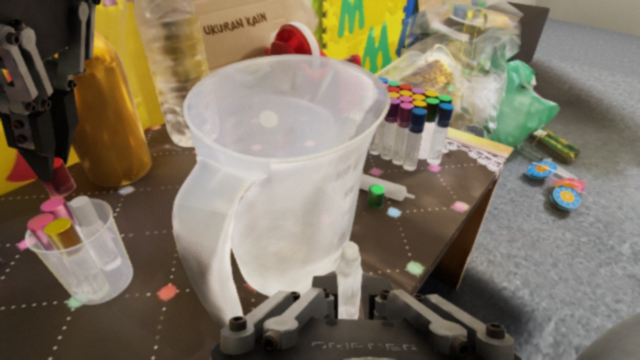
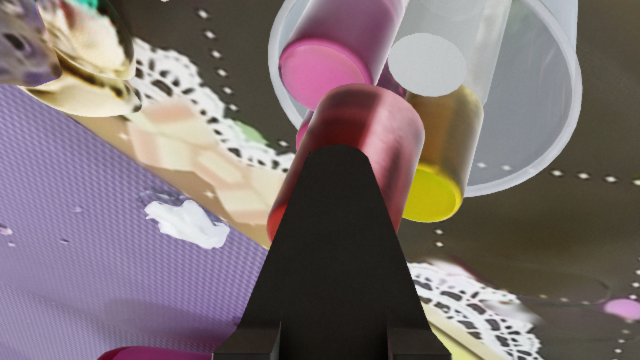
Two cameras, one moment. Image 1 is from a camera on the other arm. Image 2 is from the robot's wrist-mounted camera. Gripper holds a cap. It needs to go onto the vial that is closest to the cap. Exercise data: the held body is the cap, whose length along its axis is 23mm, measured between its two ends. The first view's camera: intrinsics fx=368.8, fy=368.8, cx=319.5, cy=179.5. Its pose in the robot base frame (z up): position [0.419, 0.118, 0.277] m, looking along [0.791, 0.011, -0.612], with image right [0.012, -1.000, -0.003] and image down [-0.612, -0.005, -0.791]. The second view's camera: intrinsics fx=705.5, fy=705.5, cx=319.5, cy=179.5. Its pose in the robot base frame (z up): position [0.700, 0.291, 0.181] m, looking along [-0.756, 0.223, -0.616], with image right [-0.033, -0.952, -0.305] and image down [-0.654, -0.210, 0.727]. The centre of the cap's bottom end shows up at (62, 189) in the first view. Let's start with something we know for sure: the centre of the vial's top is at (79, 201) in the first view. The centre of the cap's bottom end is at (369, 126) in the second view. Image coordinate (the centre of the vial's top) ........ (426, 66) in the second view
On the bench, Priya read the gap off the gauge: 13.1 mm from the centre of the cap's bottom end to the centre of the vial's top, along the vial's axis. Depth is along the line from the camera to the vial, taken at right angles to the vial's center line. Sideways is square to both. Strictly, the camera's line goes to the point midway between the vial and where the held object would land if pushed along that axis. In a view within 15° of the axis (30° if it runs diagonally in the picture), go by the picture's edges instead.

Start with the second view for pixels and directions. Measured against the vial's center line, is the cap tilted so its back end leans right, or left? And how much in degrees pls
0 degrees
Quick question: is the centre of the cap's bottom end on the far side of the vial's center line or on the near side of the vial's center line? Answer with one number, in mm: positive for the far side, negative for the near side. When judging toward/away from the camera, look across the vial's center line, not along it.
3.5
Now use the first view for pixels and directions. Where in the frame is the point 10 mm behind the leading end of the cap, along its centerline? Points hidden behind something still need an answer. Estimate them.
(56, 178)
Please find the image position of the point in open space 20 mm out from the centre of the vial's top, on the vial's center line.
(68, 180)
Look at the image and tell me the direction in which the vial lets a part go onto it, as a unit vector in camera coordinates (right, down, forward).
[0.00, 0.79, 0.61]
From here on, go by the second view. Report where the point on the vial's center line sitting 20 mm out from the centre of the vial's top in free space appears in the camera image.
(396, 156)
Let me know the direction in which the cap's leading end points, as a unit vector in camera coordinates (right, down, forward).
[0.30, -0.73, 0.62]
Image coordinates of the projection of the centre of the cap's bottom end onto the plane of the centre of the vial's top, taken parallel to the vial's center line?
(390, 71)
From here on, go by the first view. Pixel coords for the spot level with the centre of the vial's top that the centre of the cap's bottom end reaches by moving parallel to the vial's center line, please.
(70, 203)
